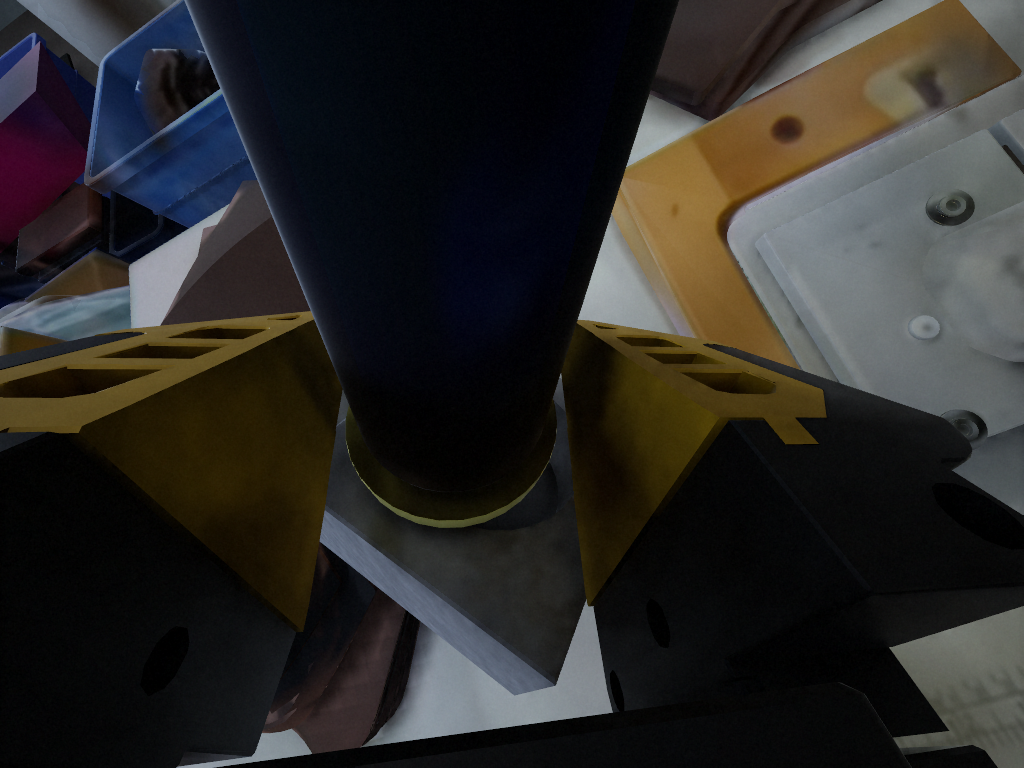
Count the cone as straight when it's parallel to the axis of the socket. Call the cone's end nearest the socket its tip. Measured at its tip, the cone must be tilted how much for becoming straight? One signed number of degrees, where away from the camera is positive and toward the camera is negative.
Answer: -12°

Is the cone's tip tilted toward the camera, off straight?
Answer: No.

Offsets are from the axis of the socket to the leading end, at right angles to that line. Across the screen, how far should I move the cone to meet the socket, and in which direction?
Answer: 13.7 mm to the right

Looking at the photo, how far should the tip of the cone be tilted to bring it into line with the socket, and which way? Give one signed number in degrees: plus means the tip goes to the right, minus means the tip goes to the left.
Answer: -2°

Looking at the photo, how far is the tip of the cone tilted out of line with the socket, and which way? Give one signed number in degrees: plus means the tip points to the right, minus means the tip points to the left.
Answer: 2°

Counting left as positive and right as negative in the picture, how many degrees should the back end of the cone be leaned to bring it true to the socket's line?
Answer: -2°

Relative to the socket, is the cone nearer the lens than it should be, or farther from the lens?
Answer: Nearer
